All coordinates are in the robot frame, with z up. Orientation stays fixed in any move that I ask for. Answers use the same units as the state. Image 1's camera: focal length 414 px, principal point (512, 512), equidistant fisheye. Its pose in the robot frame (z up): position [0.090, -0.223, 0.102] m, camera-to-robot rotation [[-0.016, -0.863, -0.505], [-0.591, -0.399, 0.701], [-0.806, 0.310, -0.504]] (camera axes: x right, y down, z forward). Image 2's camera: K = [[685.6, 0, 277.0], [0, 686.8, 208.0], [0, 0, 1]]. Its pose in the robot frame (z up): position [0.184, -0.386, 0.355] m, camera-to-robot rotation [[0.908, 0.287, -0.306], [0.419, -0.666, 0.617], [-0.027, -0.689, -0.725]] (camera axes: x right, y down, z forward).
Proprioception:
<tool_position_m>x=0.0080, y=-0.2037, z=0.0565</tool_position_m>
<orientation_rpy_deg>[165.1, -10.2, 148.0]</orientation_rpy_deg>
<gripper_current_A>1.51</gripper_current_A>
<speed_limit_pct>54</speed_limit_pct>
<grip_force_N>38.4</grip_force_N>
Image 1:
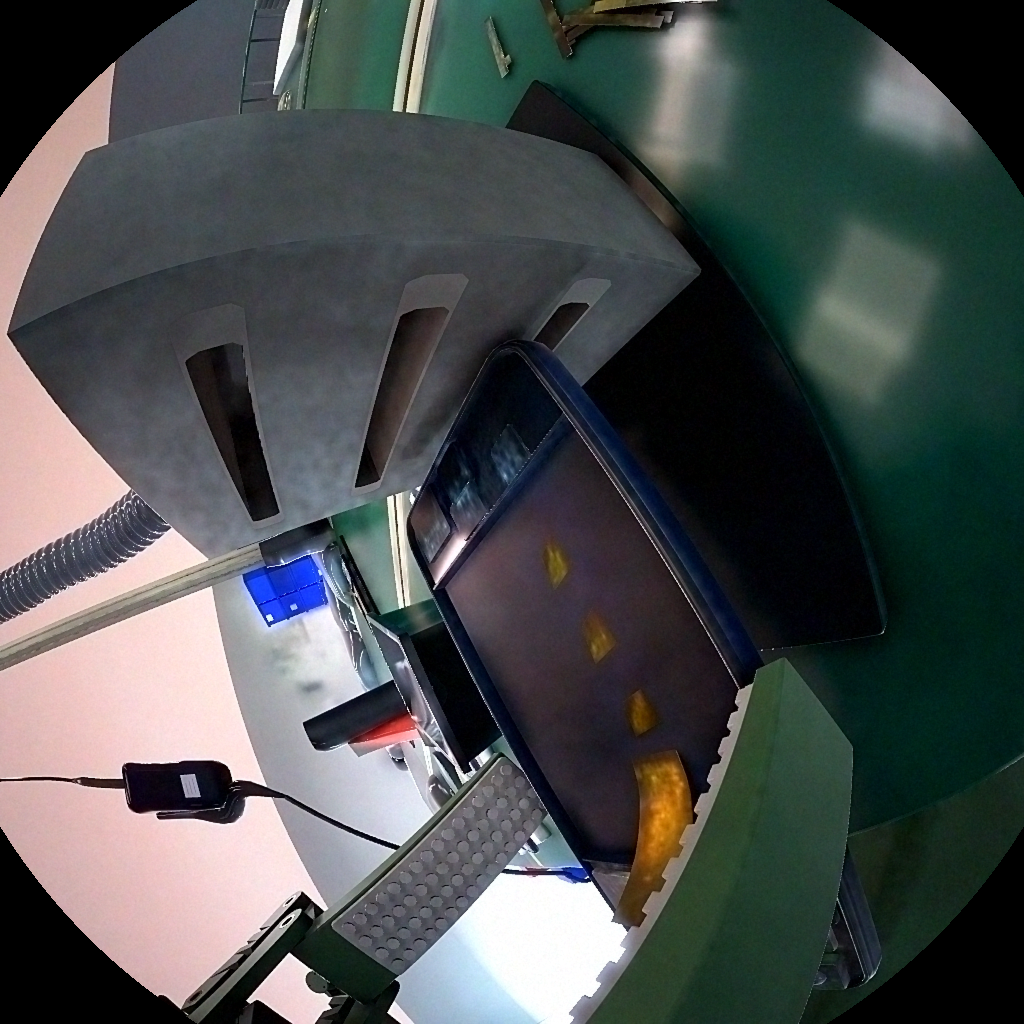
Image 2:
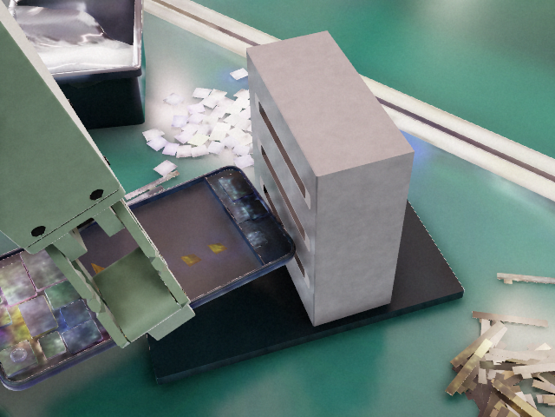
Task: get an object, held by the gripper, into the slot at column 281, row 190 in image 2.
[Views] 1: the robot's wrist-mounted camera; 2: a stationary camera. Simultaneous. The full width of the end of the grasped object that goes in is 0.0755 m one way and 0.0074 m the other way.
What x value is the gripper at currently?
0.0080
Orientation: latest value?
[165.1, -10.2, 148.0]
